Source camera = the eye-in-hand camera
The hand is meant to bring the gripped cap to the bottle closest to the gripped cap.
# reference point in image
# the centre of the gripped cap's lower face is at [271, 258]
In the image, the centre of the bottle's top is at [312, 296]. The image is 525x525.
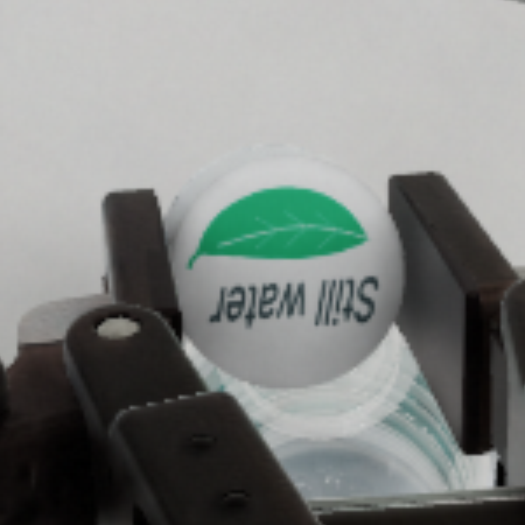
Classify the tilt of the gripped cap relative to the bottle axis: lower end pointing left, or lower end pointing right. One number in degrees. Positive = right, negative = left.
-8

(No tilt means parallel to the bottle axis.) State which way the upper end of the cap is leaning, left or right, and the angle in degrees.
Right, 8 degrees

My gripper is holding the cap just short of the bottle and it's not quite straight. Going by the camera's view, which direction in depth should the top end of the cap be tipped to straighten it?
Away from the camera

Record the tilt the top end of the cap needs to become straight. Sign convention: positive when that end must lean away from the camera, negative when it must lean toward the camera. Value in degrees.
31°
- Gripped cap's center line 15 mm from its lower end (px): [287, 272]
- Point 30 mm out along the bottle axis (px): [306, 210]
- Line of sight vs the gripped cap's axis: 11 deg
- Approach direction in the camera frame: [0.18, 0.48, 0.86]
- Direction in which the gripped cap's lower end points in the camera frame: [0.01, -0.02, 1.00]
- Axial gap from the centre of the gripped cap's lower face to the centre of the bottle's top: 10.0 mm
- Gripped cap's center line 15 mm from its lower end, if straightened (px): [265, 214]
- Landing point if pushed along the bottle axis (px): [274, 285]
